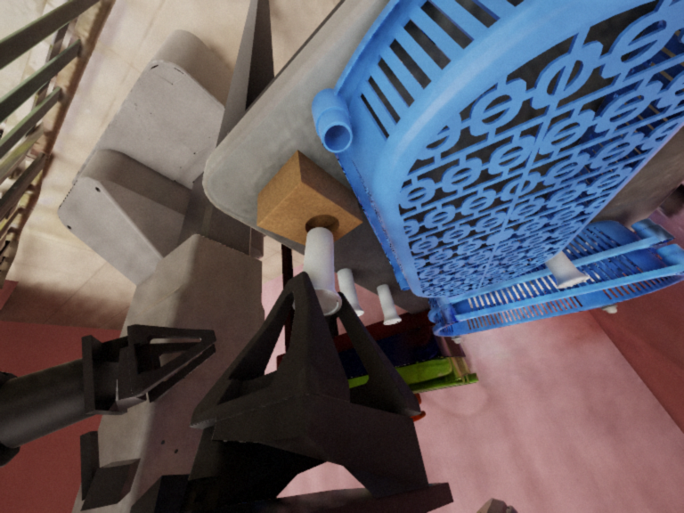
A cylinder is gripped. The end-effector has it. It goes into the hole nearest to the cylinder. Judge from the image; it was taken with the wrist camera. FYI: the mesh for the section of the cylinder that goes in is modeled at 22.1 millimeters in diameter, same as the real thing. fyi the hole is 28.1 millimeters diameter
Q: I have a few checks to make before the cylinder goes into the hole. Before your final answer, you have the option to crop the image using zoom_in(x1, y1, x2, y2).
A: zoom_in(260, 190, 400, 330)
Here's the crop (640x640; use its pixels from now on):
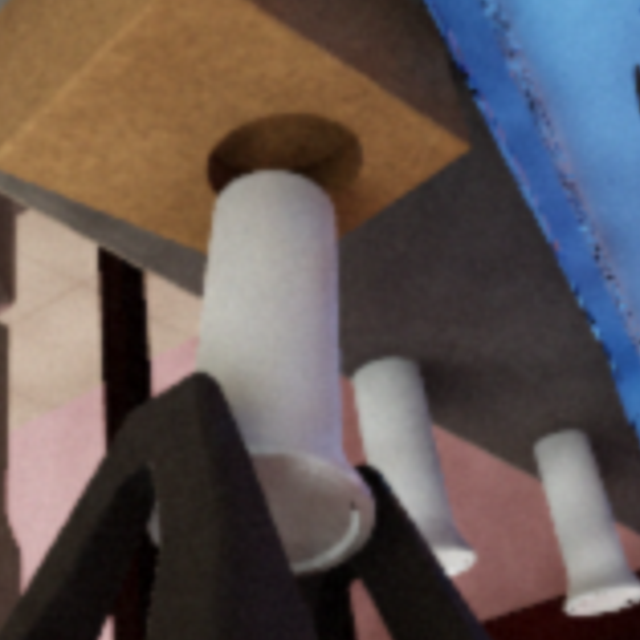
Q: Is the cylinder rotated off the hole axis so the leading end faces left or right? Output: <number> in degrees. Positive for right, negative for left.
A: 7
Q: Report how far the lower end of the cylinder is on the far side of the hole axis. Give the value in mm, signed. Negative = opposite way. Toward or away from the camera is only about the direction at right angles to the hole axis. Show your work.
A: Leading end at (274,217), hole at (285,167)
Gap along the axis ≈ 4.7 mm
Pushed straight in, it lands at (271,197)
Its miss has a component of 27.5 px away from the camera
Scale that way ≈ 3.45 px/mm
Offset = 27.5 / 3.45 = 8.0 mm
Answer: 8.0
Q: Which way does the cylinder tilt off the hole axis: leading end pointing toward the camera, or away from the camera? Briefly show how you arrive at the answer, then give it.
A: If it were straight, the cylinder would be seen about 53° from end-on
It's seen about 39° from end-on
Its back end leans 53 - 39 = 14° toward the camera, so its leading end points away from the camera
Answer: away
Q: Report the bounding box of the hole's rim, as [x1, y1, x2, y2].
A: [206, 113, 363, 215]
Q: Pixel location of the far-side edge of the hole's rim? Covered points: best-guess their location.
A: (292,214)
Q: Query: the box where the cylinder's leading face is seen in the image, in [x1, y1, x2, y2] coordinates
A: [213, 168, 335, 262]
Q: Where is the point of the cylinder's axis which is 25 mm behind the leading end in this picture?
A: (270,313)
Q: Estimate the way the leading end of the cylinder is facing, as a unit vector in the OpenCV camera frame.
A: [-0.04, -0.70, 0.72]
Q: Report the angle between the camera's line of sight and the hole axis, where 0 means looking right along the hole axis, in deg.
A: 51
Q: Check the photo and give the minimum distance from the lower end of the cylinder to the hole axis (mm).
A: 8.7
